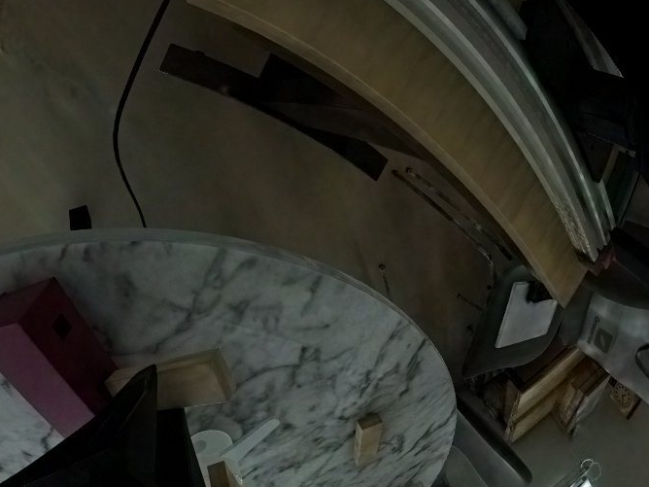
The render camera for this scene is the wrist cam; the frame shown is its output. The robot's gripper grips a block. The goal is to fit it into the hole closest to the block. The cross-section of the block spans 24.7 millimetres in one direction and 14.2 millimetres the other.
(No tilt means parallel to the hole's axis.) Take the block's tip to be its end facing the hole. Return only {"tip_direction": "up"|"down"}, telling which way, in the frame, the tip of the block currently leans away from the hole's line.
{"tip_direction": "down"}

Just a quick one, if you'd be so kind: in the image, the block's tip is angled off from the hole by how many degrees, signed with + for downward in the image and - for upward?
+4°

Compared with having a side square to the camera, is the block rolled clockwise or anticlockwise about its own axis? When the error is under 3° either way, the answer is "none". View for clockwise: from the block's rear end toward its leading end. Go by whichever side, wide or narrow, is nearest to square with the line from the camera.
anticlockwise

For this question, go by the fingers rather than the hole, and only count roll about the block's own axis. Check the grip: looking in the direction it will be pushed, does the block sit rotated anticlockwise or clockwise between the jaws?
It sits rotated clockwise between the jaws.

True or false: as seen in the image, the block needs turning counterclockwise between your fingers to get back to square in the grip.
True

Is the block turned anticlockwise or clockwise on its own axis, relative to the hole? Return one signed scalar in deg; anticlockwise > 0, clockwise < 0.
-15

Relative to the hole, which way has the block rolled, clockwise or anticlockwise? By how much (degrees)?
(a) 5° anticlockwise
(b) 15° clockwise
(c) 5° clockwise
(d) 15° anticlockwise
b

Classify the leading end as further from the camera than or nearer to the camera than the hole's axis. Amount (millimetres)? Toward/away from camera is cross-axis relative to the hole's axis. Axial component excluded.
nearer, 0.1 mm

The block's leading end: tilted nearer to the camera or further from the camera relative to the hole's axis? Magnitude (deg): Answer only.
further, 9°

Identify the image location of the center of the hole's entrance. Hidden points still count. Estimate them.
x=111, y=392

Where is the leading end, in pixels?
x=119, y=392

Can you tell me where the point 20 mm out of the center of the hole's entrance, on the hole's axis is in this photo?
x=137, y=390

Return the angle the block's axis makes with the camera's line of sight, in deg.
44°

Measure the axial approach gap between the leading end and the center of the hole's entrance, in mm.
5.8 mm

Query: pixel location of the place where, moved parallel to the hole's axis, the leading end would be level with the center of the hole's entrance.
x=111, y=392

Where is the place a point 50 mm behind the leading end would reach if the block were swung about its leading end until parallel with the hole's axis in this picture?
x=191, y=387
